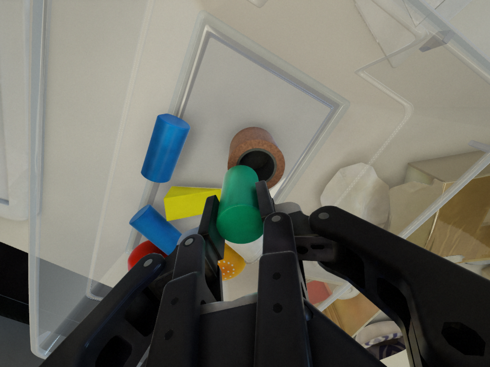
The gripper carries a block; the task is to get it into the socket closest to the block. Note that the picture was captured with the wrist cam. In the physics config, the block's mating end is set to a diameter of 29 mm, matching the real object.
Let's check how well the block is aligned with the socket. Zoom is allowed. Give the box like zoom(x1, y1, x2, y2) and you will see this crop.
zoom(160, 110, 310, 260)
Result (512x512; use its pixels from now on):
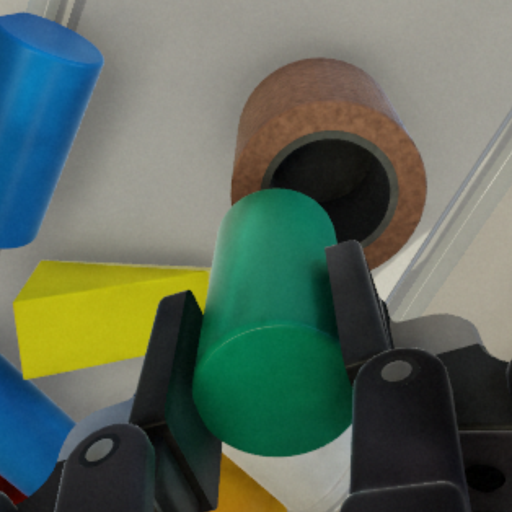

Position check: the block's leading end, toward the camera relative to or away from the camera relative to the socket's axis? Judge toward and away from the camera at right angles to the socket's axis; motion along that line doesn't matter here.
Away

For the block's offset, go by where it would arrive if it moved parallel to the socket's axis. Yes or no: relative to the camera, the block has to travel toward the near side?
Yes

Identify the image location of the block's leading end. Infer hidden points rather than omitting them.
[276, 240]

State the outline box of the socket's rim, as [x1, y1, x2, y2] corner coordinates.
[267, 138, 390, 251]

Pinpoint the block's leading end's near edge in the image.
[269, 185]

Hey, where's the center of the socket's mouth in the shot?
[329, 197]

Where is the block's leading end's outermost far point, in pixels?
[282, 291]

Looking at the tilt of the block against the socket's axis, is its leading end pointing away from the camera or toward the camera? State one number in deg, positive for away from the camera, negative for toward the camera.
1

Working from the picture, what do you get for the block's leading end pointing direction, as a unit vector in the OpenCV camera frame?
[-0.02, -0.46, 0.89]

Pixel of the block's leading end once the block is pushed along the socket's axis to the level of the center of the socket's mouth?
[275, 228]

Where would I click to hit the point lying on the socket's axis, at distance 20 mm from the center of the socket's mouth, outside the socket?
[336, 234]

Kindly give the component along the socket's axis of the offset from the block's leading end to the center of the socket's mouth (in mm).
6.7

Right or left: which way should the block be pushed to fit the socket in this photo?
It should be pushed to the right.

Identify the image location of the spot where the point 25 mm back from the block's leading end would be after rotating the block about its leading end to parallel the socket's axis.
[277, 295]
